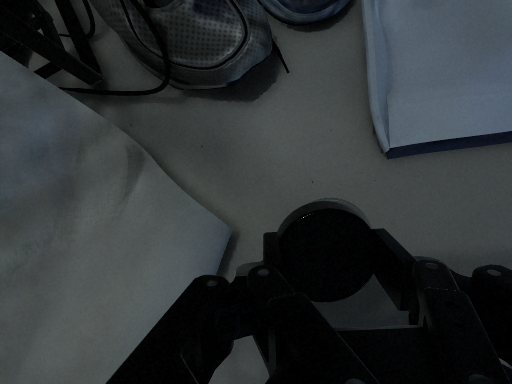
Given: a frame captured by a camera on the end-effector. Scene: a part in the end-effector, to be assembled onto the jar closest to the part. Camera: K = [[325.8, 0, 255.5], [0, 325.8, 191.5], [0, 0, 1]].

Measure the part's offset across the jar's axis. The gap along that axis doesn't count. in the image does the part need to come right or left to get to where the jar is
right

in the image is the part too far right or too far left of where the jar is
too far left

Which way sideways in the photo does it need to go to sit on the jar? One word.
right

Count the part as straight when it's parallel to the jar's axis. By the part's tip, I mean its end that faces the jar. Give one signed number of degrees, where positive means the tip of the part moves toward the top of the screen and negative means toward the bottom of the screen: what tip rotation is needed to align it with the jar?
-19

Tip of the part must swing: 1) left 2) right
2

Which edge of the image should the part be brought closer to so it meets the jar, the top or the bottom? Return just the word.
top

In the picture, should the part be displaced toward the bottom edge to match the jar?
No

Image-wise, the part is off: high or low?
Low
